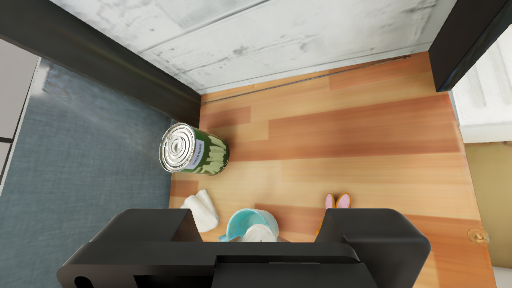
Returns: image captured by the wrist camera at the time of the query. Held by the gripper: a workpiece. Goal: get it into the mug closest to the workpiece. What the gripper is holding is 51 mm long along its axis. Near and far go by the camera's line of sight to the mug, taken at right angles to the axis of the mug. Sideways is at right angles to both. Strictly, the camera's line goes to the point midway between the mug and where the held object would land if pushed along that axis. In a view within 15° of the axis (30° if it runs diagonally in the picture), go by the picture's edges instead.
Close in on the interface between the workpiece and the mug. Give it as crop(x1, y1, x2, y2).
crop(170, 128, 330, 288)
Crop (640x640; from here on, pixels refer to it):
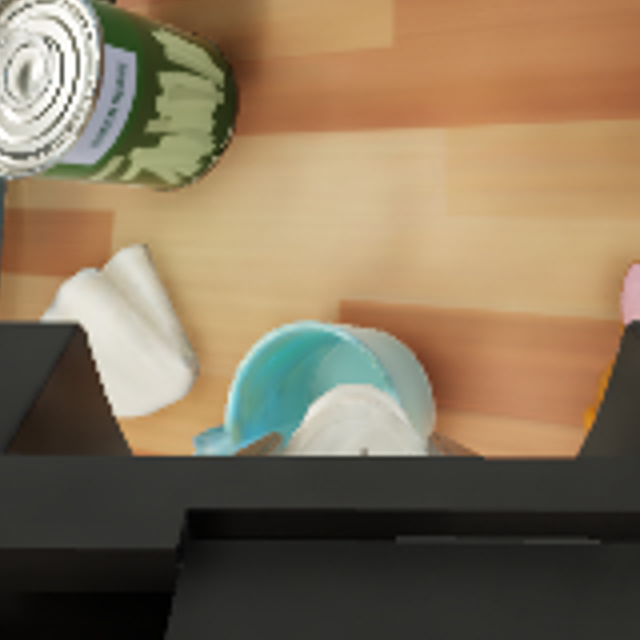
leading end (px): (355, 446)
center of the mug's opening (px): (309, 431)
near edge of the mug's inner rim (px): (388, 389)
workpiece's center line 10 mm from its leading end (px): (355, 453)
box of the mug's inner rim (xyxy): [229, 327, 399, 541]
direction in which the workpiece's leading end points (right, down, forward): [0.02, 0.34, 0.94]
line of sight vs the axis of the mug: 32°
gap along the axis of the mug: 14.8 mm
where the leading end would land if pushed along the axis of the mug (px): (379, 433)
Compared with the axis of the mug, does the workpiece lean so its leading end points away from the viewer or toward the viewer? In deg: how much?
26° away
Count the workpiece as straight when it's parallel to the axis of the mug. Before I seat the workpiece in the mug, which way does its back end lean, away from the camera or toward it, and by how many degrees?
Toward the camera, by 26 degrees.
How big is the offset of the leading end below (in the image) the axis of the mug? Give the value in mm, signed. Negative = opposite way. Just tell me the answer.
8.6
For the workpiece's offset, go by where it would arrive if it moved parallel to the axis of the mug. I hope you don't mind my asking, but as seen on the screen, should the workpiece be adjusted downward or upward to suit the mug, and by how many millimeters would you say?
Upward, 8.6 mm
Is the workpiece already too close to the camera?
Yes
